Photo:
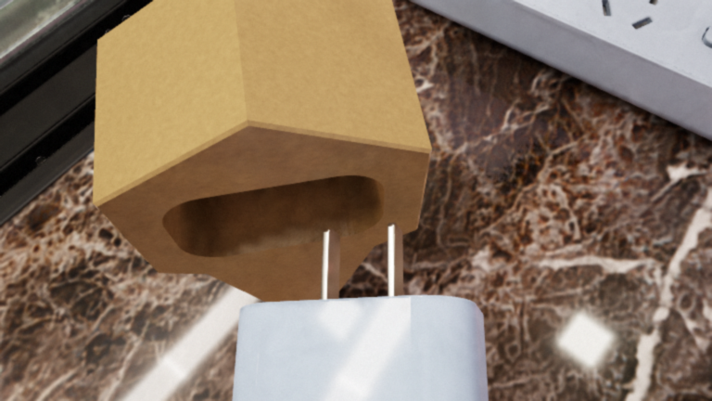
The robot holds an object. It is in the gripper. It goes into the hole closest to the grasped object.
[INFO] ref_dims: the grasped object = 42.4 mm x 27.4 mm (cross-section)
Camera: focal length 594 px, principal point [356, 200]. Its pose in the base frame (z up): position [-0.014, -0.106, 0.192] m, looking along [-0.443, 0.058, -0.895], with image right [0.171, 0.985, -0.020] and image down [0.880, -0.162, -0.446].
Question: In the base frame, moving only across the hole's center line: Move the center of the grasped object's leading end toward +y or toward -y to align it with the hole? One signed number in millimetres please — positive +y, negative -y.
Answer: -16.1
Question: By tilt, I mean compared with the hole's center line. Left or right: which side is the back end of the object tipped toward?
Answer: Left
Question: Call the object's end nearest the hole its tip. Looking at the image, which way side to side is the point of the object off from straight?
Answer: Right
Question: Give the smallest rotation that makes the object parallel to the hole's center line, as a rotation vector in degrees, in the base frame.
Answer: [0, -6, 11]
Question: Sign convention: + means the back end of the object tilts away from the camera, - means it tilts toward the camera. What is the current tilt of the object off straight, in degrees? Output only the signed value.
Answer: +6.4
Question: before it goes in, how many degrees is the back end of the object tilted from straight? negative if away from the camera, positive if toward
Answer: -6.4°
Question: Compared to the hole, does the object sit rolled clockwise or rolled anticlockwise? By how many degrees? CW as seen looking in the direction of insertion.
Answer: 17.4° anticlockwise
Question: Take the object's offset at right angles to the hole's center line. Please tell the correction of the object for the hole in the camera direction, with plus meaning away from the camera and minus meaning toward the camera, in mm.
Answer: +5.1 mm
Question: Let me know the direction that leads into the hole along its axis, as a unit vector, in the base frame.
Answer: [-1.00, 0.00, 0.00]
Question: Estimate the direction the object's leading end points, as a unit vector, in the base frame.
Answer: [-0.98, 0.19, 0.11]
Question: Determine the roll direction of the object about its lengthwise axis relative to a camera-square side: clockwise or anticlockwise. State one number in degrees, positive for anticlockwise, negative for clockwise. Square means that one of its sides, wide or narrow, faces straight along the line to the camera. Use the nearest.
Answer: 17.6
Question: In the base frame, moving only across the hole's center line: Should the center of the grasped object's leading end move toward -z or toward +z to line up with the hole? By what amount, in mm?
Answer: 5.0 mm -z
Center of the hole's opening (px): [279, 220]
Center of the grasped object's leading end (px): [363, 228]
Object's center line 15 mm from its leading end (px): [362, 306]
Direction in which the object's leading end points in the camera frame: [0.02, -0.94, 0.35]
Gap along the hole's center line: 7.1 mm
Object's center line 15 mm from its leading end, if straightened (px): [377, 303]
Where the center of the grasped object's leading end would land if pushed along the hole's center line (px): [356, 196]
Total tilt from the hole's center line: 12.5°
